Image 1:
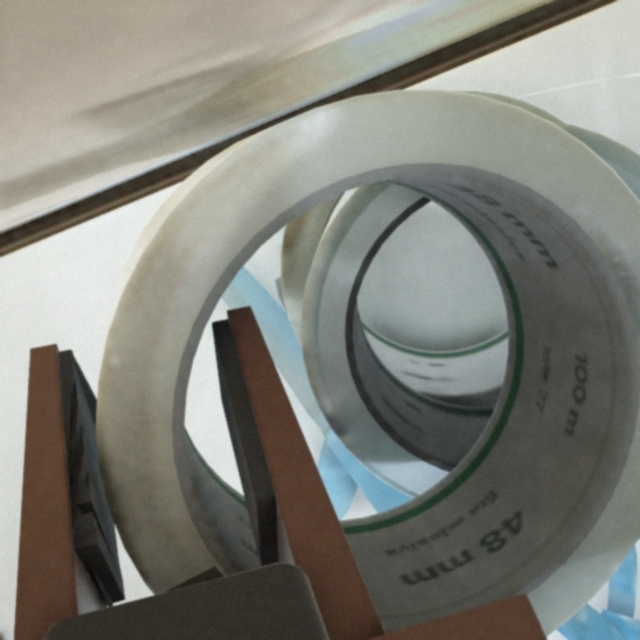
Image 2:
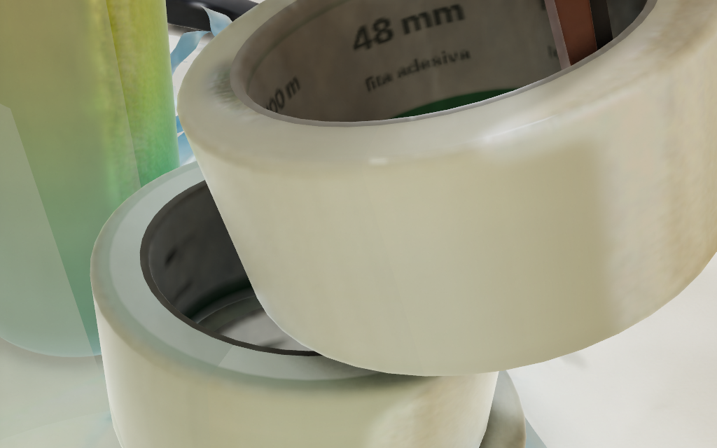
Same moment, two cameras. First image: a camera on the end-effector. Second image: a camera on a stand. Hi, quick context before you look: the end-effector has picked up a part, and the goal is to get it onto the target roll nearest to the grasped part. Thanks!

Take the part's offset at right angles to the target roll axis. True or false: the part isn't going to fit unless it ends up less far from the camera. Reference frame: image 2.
False
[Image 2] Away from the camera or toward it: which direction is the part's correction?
Away from the camera.
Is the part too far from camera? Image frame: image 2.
No
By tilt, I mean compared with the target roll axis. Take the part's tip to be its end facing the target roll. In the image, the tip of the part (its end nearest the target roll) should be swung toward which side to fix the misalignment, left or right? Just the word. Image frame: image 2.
left
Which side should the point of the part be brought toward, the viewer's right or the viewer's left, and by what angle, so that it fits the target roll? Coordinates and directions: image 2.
The viewer's left, 18°
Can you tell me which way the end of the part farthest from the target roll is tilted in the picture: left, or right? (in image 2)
Left
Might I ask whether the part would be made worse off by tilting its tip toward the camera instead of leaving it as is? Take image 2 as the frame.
No
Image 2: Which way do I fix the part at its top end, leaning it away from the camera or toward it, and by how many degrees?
Away from the camera, 3°
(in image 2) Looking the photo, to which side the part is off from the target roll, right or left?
Right
